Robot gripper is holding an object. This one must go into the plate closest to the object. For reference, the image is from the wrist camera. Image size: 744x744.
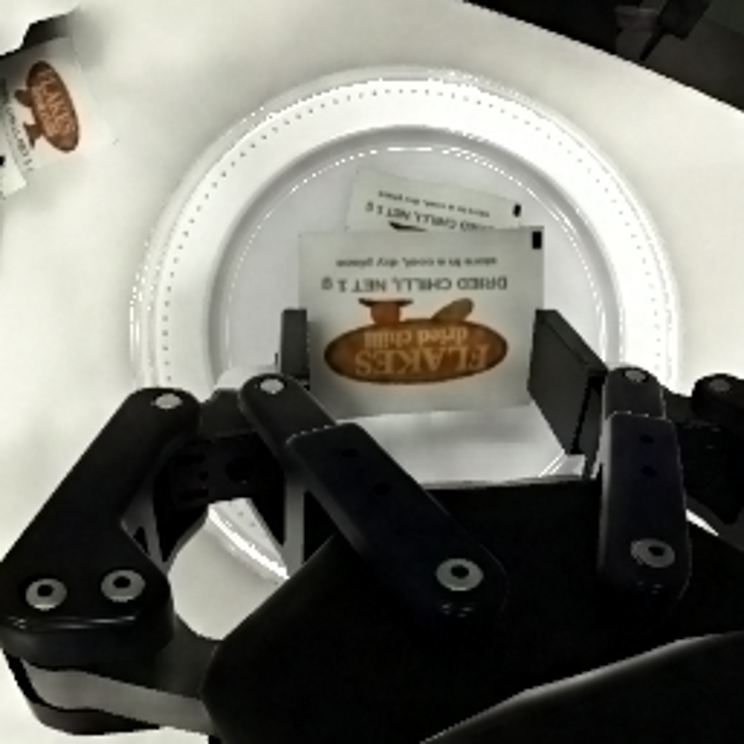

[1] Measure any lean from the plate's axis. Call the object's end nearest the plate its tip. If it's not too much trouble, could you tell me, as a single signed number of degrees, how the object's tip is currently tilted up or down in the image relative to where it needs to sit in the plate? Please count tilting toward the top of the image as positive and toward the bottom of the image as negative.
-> +20°
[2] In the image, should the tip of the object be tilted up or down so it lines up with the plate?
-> down
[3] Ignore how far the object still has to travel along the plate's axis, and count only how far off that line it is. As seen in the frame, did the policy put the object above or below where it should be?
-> Below
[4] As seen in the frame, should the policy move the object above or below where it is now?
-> Above
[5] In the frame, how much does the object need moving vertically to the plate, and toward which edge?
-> 7.6 mm, toward the top edge
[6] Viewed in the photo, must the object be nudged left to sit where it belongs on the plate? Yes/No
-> No
